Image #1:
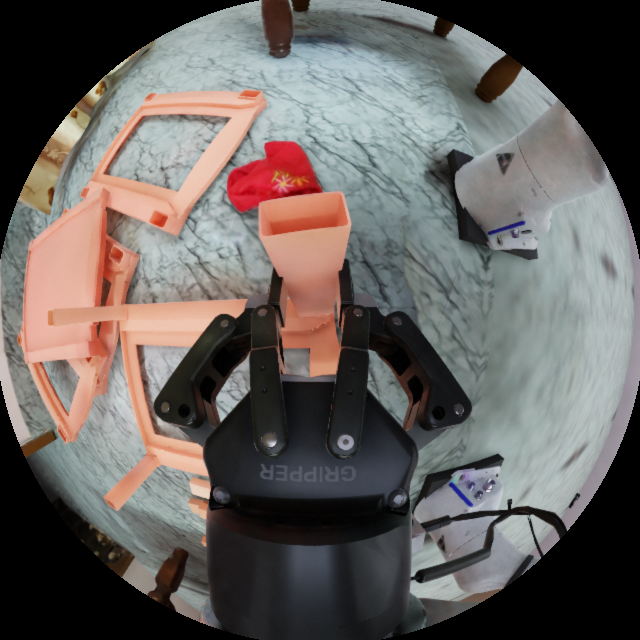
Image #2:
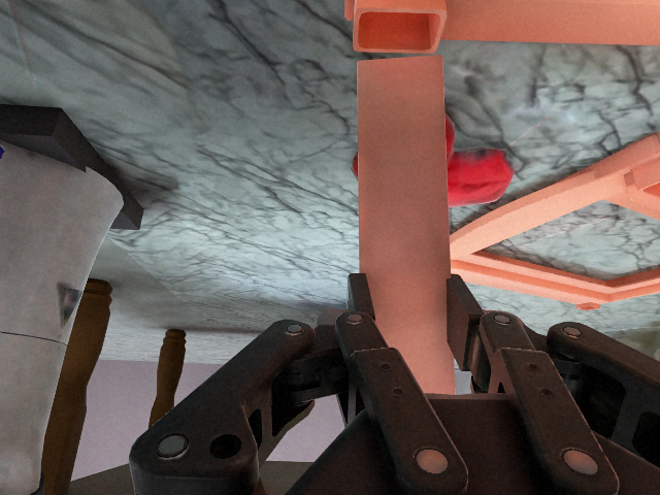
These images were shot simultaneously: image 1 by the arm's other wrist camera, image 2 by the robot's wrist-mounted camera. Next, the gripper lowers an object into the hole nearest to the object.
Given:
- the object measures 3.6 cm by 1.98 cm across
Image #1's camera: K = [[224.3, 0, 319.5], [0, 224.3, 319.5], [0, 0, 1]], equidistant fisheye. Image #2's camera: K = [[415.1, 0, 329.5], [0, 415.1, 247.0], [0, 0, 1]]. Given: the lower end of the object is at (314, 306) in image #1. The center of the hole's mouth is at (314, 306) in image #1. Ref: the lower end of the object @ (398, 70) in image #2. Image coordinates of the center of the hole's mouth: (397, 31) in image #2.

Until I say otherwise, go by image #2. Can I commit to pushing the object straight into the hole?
No. Tilt the object's back end 15° to the near side, pivoting on its leading end. Roll it 7° clockwise, as seen from its back end. Then slide it straight in.
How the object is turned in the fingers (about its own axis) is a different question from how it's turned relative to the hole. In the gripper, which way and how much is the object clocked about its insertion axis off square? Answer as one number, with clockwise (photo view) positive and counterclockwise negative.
-8°
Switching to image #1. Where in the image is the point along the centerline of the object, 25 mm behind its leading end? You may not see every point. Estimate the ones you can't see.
(314, 300)
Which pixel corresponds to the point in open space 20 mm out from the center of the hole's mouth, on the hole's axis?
(314, 307)
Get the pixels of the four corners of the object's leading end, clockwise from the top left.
(297, 300), (330, 295), (333, 313), (299, 318)
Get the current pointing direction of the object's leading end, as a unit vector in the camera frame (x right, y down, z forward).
[0.01, 0.18, 0.98]
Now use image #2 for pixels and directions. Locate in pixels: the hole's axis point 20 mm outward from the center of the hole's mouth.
(399, 65)
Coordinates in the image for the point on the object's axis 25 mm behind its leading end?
(399, 124)
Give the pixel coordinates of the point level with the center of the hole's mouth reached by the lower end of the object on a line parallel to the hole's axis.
(397, 32)
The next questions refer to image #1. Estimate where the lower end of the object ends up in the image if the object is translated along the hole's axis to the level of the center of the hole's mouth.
(314, 306)
